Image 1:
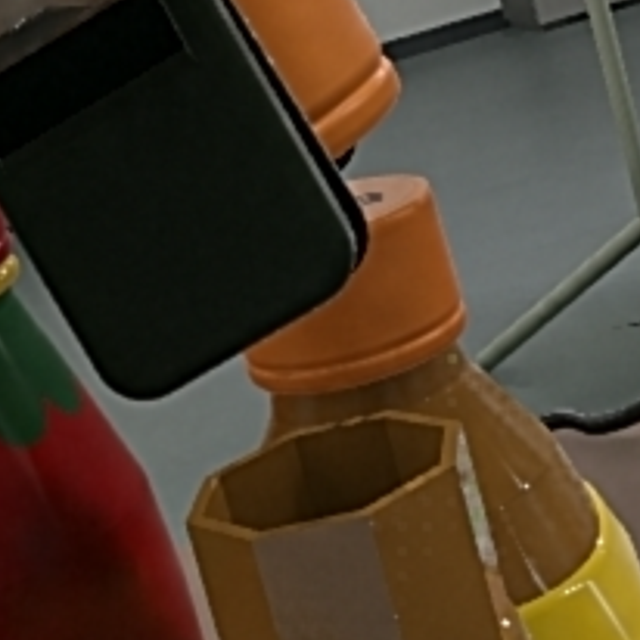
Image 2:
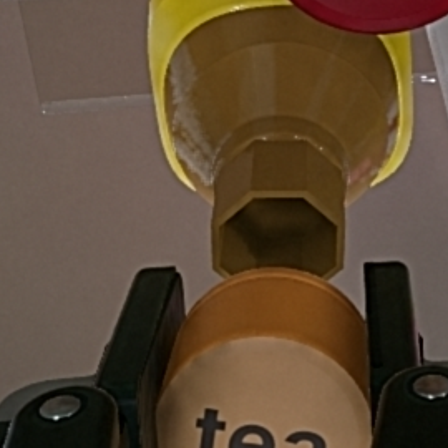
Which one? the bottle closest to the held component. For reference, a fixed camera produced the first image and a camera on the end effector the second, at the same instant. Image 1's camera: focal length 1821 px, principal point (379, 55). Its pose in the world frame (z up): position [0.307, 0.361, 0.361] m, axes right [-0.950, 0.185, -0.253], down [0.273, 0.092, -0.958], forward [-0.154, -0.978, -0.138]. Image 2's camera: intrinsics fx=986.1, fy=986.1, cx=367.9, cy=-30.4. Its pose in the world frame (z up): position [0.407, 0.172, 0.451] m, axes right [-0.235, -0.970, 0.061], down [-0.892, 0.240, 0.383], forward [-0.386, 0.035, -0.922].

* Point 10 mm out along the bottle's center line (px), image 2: (276, 283)
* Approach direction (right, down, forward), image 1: [0.25, 0.96, 0.14]
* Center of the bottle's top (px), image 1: (325, 470)
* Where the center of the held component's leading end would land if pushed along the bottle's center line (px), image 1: (327, 469)
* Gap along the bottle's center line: 26.9 mm
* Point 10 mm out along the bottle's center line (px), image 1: (295, 364)
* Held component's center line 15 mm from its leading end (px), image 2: (266, 415)
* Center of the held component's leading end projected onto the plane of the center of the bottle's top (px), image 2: (279, 247)
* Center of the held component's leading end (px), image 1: (247, 178)
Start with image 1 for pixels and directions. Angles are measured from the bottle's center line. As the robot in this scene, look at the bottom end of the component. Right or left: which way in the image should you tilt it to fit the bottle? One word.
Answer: left
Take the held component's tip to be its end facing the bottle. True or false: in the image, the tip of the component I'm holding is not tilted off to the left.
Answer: True
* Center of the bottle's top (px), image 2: (278, 246)
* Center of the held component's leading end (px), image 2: (275, 358)
